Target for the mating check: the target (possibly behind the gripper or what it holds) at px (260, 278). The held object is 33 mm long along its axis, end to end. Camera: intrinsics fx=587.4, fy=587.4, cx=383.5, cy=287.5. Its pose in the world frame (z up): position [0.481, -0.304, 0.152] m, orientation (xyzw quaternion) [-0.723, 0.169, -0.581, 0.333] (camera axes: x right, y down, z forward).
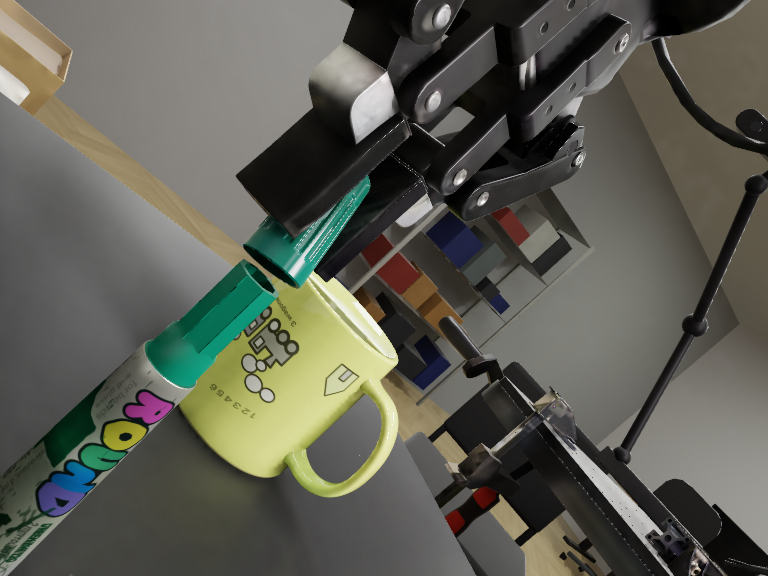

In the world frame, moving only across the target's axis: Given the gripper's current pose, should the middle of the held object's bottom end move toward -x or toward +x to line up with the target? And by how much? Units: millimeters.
-x, 0.4 mm

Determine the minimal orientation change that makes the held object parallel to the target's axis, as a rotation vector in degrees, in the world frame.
[16, -15, 0]

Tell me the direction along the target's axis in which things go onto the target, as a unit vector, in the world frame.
[0.00, 0.00, -1.00]

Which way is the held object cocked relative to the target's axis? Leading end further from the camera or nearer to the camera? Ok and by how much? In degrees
nearer, 21°

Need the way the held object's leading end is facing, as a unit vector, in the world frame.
[-0.26, -0.27, -0.93]

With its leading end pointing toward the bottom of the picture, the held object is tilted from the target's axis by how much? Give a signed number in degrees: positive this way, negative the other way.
8

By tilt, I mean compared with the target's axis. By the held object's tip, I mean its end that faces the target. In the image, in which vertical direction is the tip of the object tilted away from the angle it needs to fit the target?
Down

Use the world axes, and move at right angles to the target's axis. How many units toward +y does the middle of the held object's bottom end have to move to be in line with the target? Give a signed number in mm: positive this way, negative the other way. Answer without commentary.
-0.1

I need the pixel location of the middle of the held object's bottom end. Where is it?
(271, 267)

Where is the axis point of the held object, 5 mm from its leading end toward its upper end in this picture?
(283, 251)

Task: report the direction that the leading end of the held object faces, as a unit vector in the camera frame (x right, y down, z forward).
[-0.57, 0.79, -0.23]

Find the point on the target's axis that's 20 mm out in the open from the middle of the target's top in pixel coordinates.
(319, 221)

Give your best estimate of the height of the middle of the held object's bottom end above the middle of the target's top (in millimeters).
3.7 mm

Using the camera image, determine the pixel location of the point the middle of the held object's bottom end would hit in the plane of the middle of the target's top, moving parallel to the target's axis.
(260, 278)

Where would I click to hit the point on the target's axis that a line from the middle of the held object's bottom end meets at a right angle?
(270, 267)
